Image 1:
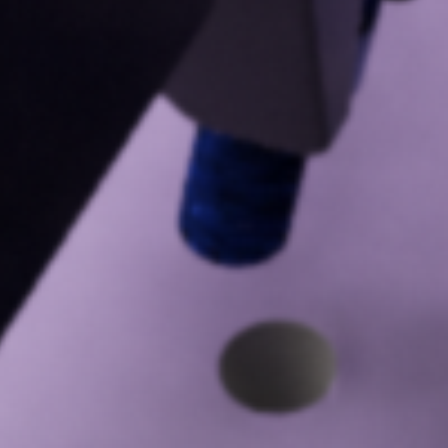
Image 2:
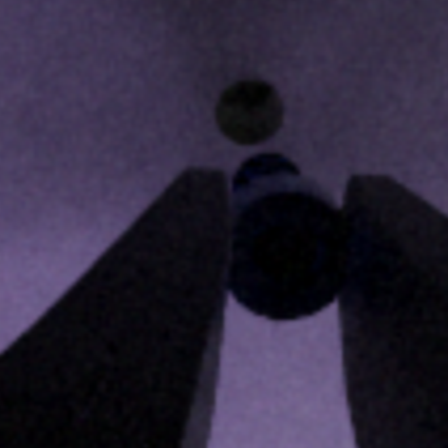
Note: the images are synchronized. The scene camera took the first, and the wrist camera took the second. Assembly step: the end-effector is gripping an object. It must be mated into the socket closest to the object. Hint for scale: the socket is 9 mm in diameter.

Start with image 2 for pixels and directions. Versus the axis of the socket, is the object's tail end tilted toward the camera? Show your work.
If it were straight, the object would be seen about 25° from end-on
It's seen about 14° from end-on
Its tail end leans 25 - 14 = 11° toward the camera, so its leading end points away from the camera
=> yes
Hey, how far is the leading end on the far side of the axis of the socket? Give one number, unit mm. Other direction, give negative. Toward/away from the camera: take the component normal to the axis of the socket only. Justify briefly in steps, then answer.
Image 2: leading end at (267, 185), socket at (250, 112)
Image 1: leading end at (233, 226), socket at (277, 366)
Let g be the gap along the axis, d the offset away from image 2's camera, and s the offset to the right in image 2
s ≈ 0.4 mm
In image 2 it looks 8.7 mm out along the axis: 0.36 g + 0.93 d = 8.7
In image 1 it looks 10.6 mm out along the axis: 0.6 g + 0.17 d - 0.78 s = 10.6
Solving: g = 17.4 mm, d = 2.6 mm
=> 2.6
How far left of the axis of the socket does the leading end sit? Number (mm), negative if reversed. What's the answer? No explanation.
-0.4
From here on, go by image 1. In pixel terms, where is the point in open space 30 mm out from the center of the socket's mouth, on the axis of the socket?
(265, 115)
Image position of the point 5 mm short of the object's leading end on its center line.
(242, 185)
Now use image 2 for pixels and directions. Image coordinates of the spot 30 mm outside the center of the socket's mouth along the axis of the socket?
(267, 211)
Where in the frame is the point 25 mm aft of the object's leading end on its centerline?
(281, 248)
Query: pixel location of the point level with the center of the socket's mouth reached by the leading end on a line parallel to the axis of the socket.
(256, 131)
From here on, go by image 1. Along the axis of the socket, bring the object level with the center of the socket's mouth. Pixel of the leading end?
(241, 366)
